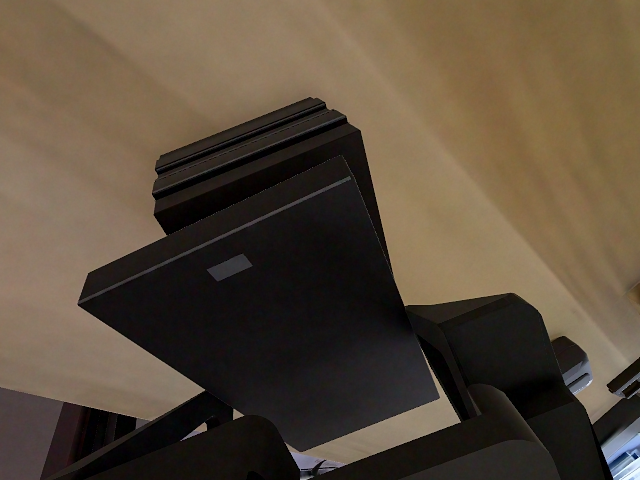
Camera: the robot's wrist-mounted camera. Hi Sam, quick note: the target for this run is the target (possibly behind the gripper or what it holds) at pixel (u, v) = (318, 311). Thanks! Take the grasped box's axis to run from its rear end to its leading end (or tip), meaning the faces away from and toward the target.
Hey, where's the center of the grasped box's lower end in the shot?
[310, 340]
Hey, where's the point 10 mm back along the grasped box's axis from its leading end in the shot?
[315, 359]
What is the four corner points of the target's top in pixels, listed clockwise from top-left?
[151, 214], [361, 128], [415, 367], [290, 428]
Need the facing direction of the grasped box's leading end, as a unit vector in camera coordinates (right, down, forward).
[-0.21, -0.64, 0.73]
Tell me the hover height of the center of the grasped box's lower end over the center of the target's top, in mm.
22.4
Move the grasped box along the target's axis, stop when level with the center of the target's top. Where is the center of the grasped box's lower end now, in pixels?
[298, 308]
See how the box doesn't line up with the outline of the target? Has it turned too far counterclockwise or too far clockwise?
counterclockwise
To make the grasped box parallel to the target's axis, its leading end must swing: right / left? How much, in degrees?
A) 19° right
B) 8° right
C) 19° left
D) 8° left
D
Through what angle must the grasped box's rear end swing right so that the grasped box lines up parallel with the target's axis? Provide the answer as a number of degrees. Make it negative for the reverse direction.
+8
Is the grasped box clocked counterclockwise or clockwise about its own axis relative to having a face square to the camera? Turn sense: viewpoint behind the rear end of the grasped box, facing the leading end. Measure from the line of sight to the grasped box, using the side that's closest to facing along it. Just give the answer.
Counterclockwise
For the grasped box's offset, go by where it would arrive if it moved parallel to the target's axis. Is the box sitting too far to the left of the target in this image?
Yes
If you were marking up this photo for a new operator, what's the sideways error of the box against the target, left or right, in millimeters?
Left, 8.9 mm
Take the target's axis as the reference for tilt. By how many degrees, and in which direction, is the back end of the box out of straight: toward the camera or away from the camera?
9°, away from the camera
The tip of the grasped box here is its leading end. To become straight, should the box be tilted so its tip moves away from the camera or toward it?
It should be tilted so its tip moves away from the camera.
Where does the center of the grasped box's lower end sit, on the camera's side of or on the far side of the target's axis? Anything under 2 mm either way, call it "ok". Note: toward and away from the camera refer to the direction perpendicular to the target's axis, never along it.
Camera's side
